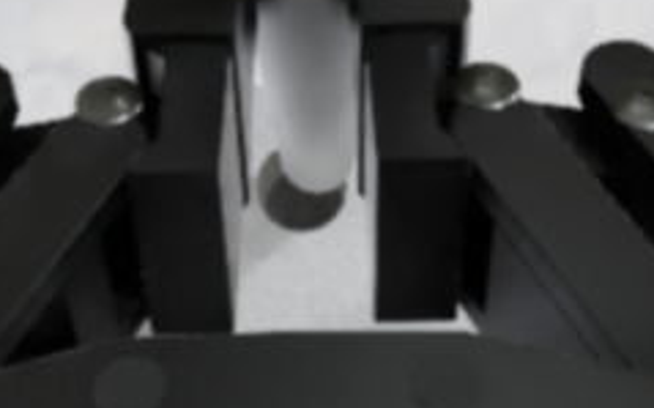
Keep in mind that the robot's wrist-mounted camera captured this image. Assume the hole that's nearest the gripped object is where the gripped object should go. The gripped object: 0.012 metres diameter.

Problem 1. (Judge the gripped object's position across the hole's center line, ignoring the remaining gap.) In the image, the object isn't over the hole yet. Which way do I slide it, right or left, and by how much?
Left, 2.8 mm
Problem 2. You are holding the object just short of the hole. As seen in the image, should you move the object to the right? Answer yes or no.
No
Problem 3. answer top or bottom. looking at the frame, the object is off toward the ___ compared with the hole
top
